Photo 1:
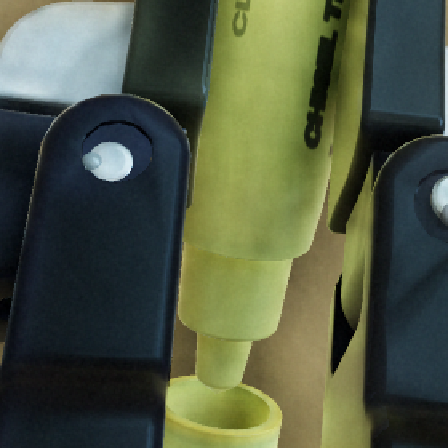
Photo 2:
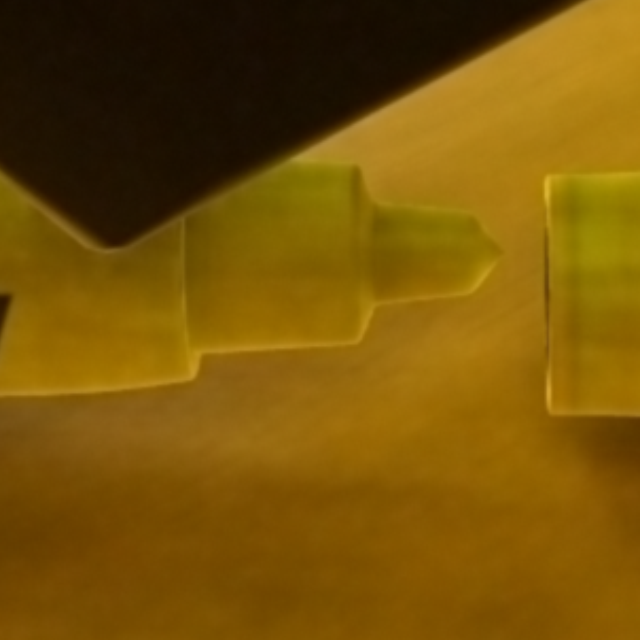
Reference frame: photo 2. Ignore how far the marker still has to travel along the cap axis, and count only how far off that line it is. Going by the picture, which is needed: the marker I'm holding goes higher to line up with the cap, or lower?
lower
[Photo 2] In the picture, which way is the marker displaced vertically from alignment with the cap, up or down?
Up
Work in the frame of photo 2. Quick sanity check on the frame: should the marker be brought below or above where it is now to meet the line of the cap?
Below
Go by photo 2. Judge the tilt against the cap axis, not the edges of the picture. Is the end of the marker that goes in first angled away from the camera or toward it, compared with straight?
away
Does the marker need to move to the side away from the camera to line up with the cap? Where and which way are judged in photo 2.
Yes
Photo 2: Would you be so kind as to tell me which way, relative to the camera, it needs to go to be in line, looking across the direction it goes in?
Away from the camera
